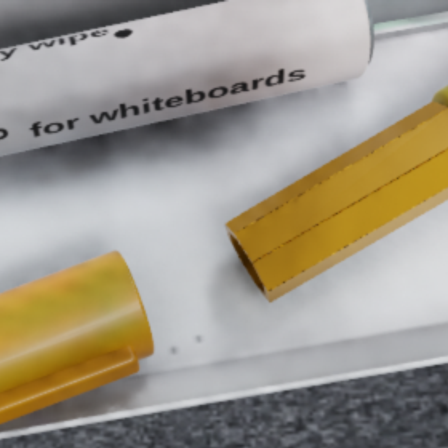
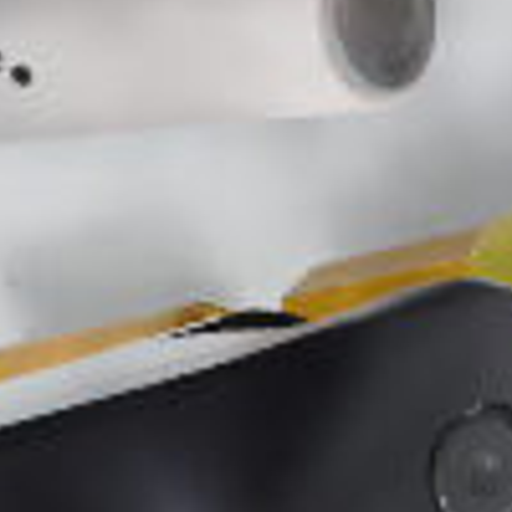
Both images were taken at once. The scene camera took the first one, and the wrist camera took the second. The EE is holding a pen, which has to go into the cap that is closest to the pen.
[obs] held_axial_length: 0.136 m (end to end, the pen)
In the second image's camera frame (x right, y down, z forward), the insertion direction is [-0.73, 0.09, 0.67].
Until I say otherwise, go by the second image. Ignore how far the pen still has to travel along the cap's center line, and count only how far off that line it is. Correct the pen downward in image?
Yes
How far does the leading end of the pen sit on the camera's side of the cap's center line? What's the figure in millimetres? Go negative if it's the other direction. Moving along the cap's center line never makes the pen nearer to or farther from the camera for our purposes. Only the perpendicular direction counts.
-2.0
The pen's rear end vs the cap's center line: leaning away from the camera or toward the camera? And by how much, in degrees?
Toward, 13°
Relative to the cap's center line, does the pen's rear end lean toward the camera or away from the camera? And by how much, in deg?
Toward, 13°
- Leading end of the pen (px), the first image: (247, 263)
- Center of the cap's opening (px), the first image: (135, 302)
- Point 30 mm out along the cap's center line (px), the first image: (325, 234)
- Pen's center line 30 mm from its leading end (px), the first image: (422, 161)
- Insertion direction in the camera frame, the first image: [-0.94, 0.34, -0.08]
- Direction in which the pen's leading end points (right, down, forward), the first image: [-0.86, 0.50, 0.06]
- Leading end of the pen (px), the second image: (335, 330)
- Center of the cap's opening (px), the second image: (210, 377)
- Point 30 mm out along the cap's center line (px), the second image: (405, 346)
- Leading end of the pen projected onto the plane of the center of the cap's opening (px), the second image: (220, 350)
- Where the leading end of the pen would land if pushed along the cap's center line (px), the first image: (133, 303)
